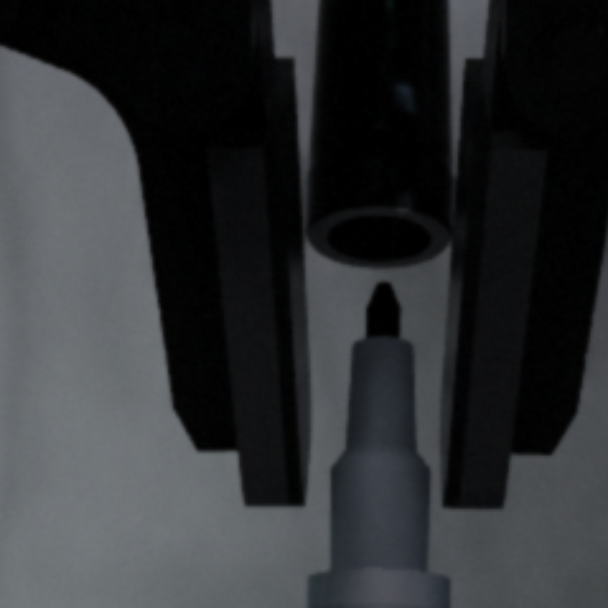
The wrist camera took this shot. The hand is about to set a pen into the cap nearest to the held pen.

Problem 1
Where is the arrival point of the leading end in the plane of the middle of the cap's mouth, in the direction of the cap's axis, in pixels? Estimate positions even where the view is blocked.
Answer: [385, 232]

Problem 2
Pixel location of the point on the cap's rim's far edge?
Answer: [378, 261]

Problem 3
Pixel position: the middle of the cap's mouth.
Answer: [378, 239]

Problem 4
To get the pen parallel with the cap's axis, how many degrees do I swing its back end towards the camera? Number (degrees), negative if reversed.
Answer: 0

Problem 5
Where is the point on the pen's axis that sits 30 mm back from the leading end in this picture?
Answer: [379, 566]

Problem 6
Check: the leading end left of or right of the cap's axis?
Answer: Right

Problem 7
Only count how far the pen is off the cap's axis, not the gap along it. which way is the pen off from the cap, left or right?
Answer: right

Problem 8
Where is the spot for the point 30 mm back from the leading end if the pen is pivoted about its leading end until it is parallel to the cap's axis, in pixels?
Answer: [378, 565]

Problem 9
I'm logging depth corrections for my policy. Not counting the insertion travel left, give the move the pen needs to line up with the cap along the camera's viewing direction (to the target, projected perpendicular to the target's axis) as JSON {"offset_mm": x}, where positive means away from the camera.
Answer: {"offset_mm": 1.7}

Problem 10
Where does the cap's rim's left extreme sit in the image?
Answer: [326, 238]

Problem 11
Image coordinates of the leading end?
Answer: [384, 283]
